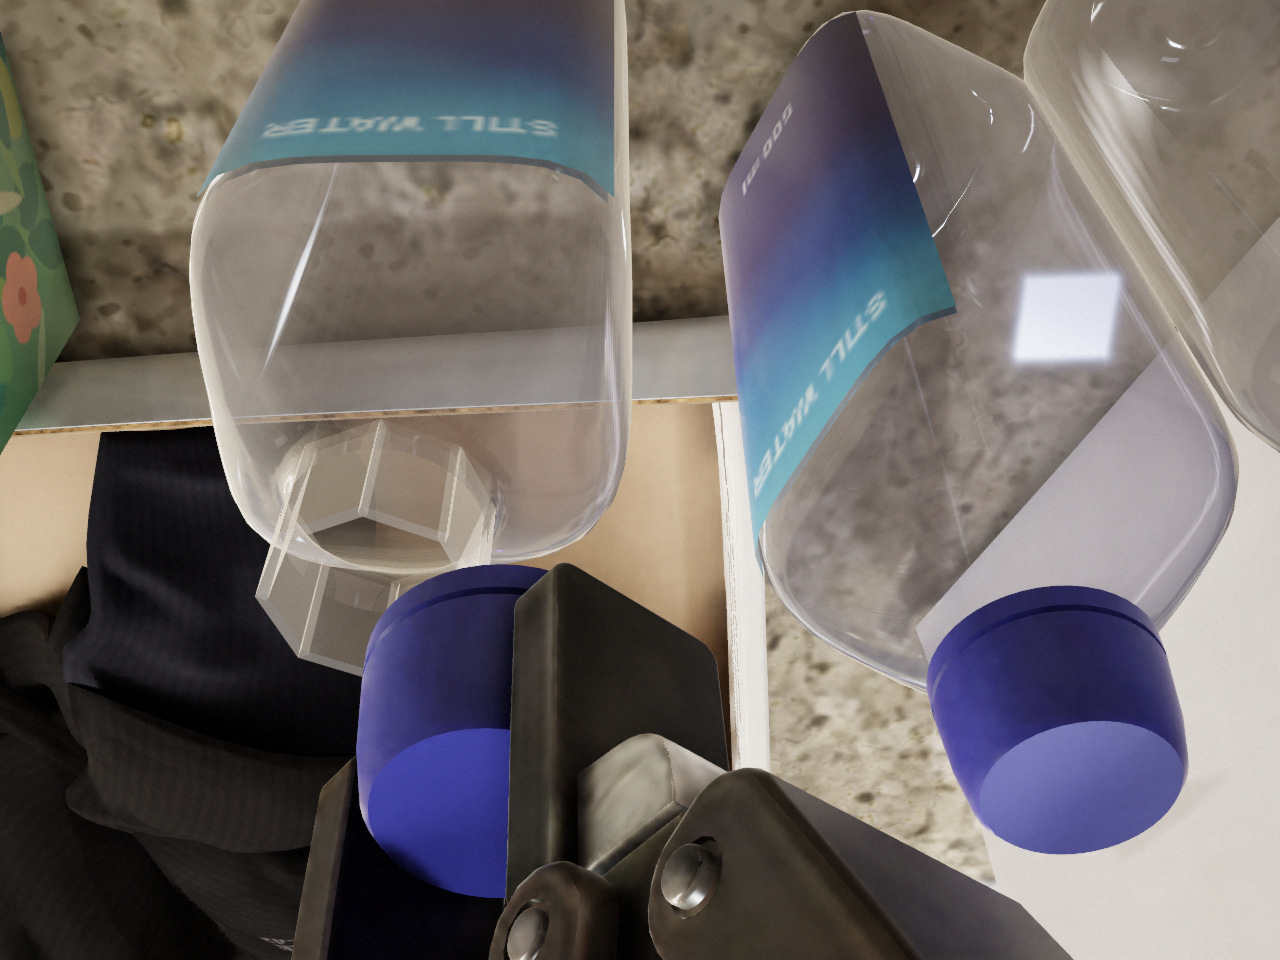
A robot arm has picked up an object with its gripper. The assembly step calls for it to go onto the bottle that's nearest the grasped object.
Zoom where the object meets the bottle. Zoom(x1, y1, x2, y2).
zoom(40, 220, 780, 960)
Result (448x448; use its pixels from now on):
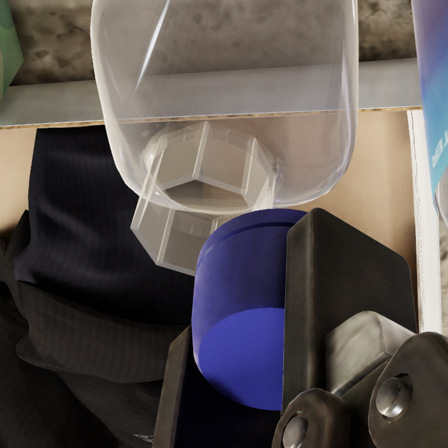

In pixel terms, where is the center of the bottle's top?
(200, 228)

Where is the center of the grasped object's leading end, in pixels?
(283, 271)

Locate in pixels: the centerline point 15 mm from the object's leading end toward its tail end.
(277, 332)

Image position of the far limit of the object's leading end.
(273, 330)

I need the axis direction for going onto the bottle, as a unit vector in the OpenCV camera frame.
[-0.02, -0.59, 0.81]

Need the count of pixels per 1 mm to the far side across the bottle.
4.0

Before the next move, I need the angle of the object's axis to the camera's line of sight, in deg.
44

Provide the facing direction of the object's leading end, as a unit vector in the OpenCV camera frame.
[0.00, -0.59, 0.81]

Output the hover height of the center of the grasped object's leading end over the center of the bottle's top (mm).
8.3

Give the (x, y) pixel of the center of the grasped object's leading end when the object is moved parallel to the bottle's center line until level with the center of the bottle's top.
(286, 241)

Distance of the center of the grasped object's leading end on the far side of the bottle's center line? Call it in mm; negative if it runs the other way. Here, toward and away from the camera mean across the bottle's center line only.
+0.5

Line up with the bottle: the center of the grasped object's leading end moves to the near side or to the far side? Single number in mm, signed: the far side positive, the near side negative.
-0.5

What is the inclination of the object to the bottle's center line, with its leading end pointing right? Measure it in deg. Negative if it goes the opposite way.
+1

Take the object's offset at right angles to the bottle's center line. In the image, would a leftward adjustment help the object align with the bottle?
Yes

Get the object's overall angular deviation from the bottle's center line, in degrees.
1
